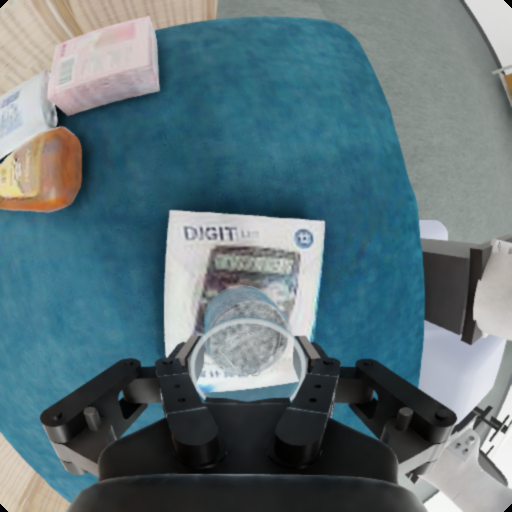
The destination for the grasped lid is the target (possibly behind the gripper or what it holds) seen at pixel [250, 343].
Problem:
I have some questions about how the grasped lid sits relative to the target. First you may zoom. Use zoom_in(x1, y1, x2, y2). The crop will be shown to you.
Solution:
zoom_in(120, 230, 340, 450)
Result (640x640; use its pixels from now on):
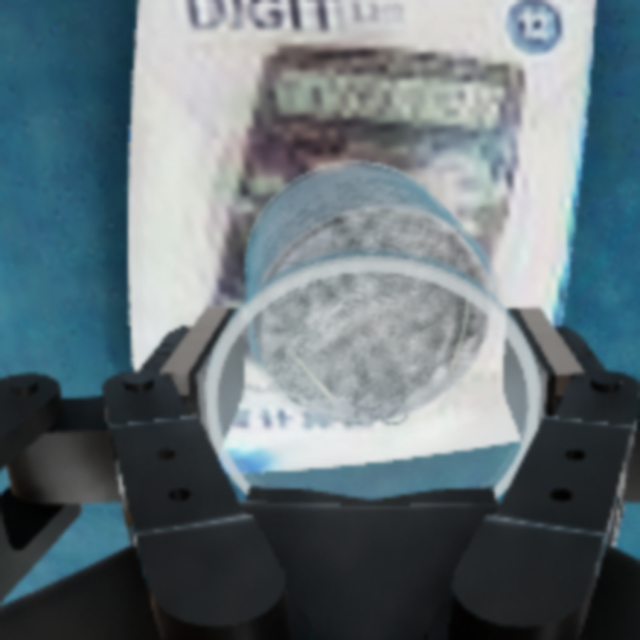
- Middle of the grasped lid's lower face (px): (372, 400)
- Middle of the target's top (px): (380, 329)
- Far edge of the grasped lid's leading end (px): (419, 520)
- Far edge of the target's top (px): (417, 426)
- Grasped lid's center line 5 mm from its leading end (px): (372, 412)
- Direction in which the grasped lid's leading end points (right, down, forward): [-0.02, -0.02, 1.00]
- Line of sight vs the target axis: 29.2 degrees
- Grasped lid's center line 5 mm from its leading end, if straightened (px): (377, 414)
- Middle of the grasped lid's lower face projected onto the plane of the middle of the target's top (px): (348, 330)
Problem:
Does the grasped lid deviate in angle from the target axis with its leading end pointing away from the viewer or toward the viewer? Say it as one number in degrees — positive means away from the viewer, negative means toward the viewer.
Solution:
8.8
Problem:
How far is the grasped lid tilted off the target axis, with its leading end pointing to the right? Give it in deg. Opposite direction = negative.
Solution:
8.5
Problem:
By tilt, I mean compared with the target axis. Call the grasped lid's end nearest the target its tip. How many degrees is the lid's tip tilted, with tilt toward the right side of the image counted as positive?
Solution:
8.5°
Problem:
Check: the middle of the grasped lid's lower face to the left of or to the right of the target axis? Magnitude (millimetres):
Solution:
Left, 7 mm
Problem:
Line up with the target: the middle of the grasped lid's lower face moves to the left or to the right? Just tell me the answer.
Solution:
Right
